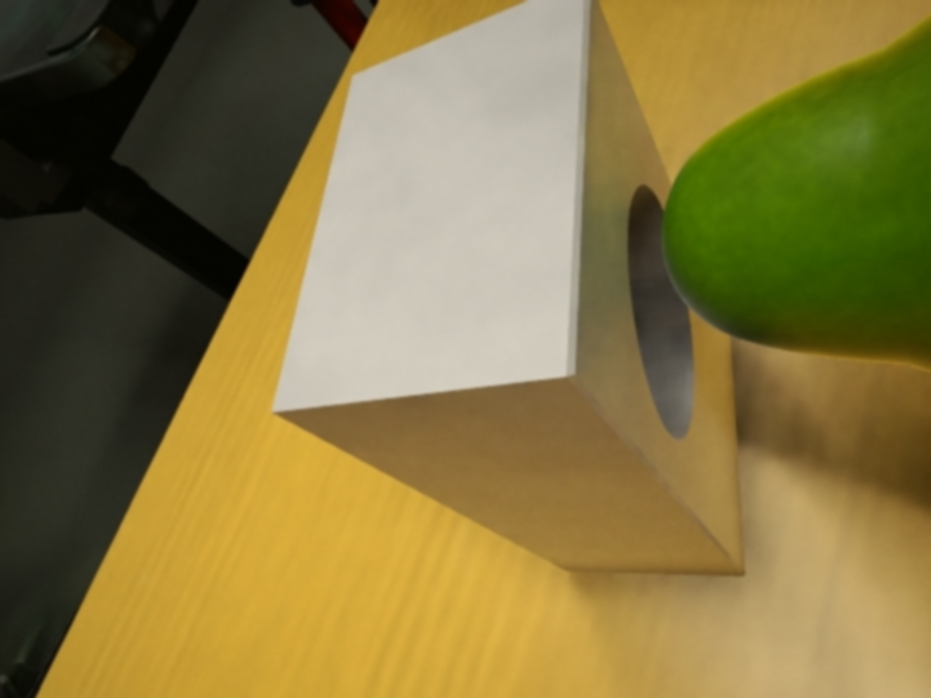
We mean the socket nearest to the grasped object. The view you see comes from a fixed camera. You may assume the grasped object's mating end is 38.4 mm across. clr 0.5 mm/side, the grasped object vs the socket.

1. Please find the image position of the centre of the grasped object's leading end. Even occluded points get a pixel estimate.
(670, 246)
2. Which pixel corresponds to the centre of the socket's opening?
(665, 312)
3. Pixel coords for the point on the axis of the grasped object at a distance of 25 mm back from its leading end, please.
(875, 213)
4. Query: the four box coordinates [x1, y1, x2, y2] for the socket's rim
[627, 185, 694, 439]
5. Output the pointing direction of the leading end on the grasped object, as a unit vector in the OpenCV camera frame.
[-0.82, 0.06, 0.57]
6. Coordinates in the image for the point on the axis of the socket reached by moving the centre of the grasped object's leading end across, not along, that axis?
(687, 308)
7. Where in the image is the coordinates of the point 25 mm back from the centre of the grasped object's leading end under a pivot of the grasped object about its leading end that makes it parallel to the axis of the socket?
(874, 204)
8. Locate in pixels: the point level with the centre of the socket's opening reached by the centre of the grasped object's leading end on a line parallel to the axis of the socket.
(647, 251)
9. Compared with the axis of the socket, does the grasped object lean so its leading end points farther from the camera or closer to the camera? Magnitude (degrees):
Farther, 5°
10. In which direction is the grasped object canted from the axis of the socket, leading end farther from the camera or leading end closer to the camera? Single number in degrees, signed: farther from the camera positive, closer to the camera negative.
+5
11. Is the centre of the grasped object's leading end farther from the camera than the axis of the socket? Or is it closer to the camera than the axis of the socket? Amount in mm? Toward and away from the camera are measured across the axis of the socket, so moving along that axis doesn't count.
Closer, 5.6 mm
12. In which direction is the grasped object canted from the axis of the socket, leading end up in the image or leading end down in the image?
Up
